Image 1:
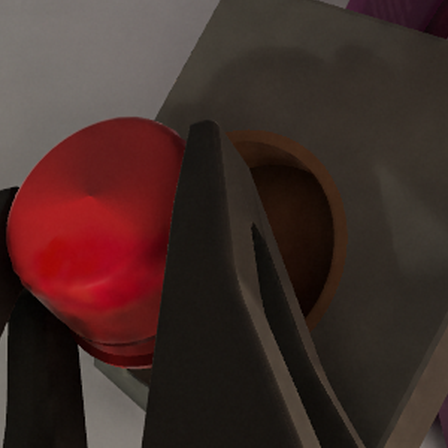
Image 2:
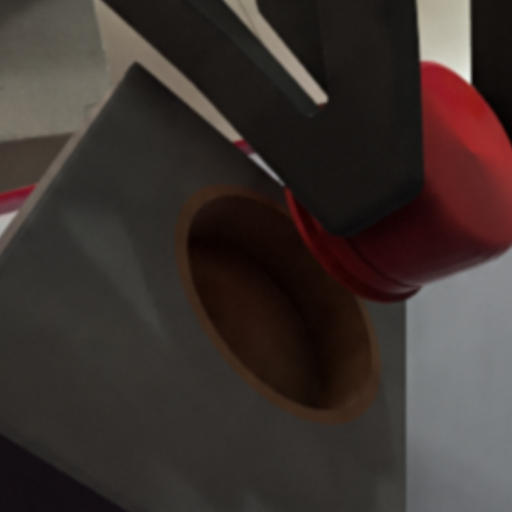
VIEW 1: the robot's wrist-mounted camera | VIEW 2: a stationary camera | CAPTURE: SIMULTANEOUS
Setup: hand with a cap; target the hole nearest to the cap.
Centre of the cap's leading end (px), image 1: (159,270)
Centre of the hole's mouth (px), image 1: (227,247)
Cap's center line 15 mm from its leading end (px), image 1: (112,219)
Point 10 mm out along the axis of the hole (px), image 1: (198,231)
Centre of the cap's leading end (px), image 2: (357,203)
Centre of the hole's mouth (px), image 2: (286,296)
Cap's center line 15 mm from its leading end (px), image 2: (435,164)
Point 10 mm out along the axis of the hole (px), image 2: (330,262)
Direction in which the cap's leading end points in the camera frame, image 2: [-0.68, 0.34, 0.65]
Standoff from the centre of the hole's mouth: 16.4 mm
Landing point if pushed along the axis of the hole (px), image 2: (286,259)
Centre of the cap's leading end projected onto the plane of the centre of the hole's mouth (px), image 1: (209,293)

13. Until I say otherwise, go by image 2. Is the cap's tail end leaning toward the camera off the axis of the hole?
Yes

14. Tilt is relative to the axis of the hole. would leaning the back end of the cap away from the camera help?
yes

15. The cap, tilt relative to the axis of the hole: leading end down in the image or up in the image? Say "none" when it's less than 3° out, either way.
Up

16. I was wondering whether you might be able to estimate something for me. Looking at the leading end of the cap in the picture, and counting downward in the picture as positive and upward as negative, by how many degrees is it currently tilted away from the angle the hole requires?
-10.1°

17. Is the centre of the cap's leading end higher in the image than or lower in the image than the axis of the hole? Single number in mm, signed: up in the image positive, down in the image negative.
4.6

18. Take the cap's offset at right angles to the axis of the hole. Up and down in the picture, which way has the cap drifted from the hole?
Up

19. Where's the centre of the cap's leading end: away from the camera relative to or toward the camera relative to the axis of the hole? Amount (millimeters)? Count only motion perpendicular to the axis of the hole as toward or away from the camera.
6.9 mm away

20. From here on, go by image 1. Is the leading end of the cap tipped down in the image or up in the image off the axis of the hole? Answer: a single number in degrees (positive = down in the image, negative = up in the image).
14.3

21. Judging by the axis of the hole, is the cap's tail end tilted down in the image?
No

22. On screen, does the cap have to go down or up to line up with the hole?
Up

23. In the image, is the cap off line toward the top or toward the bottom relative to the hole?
Toward the bottom
